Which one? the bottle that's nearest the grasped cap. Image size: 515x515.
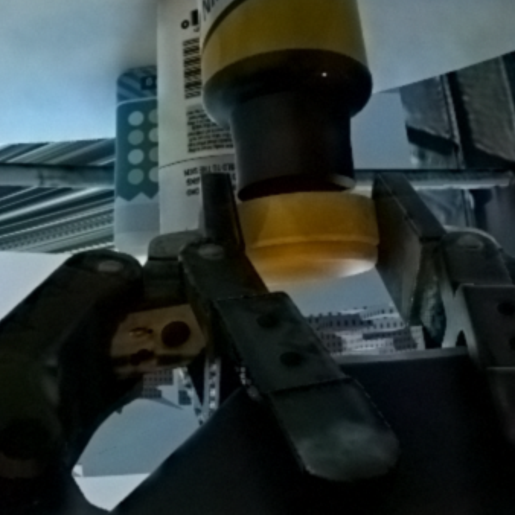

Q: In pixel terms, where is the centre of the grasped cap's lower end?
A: [296, 213]

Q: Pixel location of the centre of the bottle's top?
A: [296, 192]

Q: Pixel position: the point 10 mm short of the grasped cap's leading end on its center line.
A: [299, 252]

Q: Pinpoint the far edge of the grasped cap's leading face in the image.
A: [297, 229]

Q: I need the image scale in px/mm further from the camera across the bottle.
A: 1.0

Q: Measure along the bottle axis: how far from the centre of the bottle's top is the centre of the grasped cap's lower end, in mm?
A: 7.2 mm

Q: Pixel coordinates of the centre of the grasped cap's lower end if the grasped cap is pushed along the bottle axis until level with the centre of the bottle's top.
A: [294, 185]

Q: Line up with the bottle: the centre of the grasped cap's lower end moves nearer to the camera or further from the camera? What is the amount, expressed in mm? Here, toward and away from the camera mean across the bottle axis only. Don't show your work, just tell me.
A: 6.2 mm further

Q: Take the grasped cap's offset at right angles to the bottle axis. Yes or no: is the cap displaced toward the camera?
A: Yes
